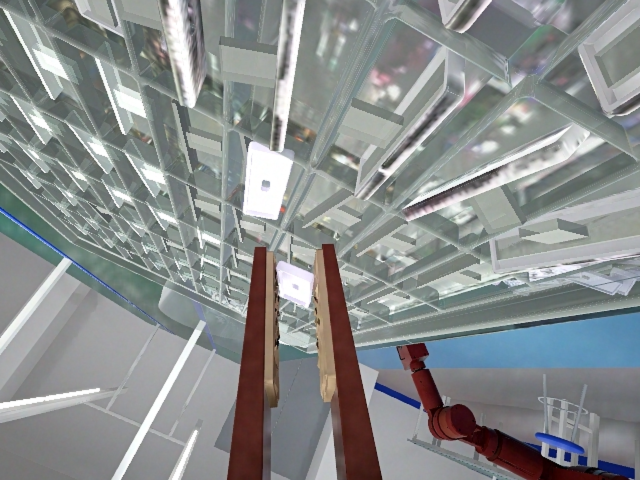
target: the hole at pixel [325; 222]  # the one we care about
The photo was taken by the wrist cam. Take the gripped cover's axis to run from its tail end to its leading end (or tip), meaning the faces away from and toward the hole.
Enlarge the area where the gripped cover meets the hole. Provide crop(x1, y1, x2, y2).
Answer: crop(220, 150, 410, 340)
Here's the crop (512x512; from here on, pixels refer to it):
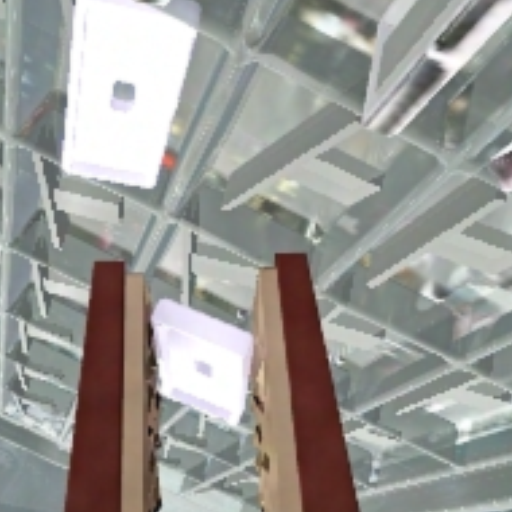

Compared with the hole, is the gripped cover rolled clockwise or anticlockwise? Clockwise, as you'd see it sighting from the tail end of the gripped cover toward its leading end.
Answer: Anticlockwise

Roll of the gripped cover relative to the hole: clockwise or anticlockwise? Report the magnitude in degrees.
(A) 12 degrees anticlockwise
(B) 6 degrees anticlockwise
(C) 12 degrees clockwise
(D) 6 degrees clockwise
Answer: A

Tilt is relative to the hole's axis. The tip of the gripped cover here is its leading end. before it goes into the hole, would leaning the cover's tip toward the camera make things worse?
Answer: yes

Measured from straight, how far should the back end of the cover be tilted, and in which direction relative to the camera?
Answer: 2°, toward the camera

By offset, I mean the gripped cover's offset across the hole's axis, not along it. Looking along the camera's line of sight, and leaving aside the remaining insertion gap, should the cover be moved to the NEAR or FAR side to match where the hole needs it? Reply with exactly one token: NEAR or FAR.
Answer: NEAR

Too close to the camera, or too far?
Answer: Too far.

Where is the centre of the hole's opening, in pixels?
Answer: (285, 194)

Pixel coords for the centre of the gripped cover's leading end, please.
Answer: (208, 357)

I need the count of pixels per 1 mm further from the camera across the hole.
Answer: 4.0

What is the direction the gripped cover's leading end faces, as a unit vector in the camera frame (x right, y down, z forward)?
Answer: [0.38, -0.84, 0.38]

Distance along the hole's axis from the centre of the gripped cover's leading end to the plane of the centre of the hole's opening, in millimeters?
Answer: 14.2 mm

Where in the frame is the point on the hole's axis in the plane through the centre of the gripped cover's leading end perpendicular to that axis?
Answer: (237, 299)

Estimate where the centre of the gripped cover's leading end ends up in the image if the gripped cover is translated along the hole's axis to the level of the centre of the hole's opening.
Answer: (249, 267)
